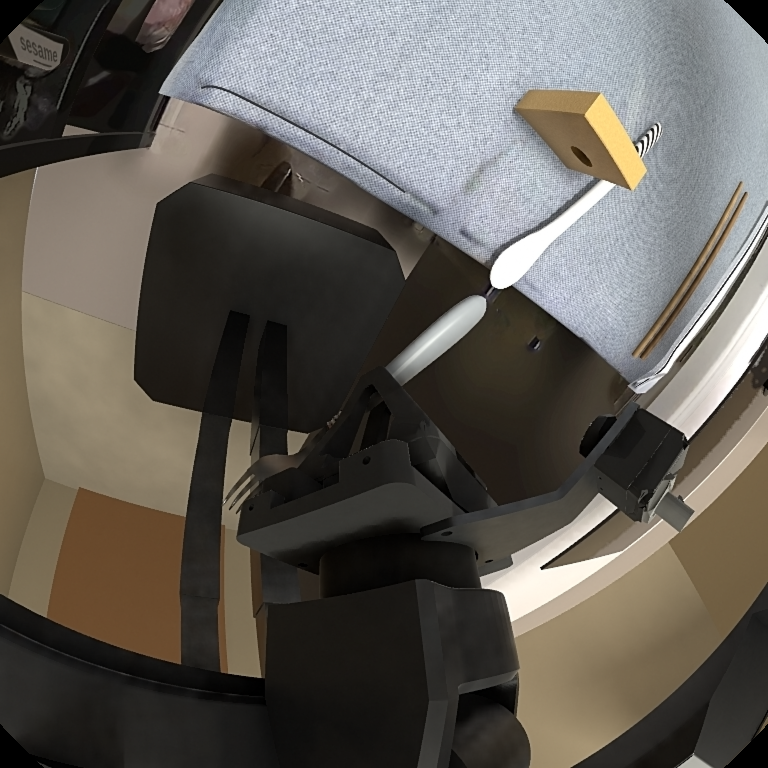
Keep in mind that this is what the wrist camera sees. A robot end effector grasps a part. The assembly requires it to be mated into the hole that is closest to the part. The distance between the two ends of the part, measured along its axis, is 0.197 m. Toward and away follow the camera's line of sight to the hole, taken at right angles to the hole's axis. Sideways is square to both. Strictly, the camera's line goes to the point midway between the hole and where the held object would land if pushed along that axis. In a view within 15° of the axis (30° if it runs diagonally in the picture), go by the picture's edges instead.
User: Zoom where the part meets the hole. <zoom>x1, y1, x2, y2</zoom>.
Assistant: <zoom>370, 60, 680, 370</zoom>
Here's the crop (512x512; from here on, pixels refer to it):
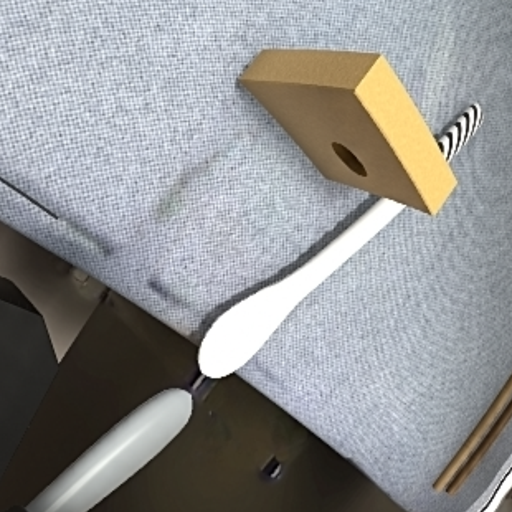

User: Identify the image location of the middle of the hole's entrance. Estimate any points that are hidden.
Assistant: (349, 159)

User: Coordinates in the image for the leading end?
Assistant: (190, 394)

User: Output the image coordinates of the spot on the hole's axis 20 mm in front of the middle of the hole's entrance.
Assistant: (318, 201)

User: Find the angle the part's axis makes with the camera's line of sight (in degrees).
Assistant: 71.9°

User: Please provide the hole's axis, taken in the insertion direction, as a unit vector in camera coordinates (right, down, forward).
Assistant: [0.54, -0.72, -0.43]

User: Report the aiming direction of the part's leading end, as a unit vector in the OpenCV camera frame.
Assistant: [0.76, -0.65, -0.06]

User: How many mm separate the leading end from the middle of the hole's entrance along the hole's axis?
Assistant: 100.1 mm

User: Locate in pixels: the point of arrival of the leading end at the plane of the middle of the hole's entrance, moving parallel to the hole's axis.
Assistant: (359, 169)

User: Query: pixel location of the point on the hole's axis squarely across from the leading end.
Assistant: (179, 386)

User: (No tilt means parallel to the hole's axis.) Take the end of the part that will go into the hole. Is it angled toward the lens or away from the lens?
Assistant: Away from the lens

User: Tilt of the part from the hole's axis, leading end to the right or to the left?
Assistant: right
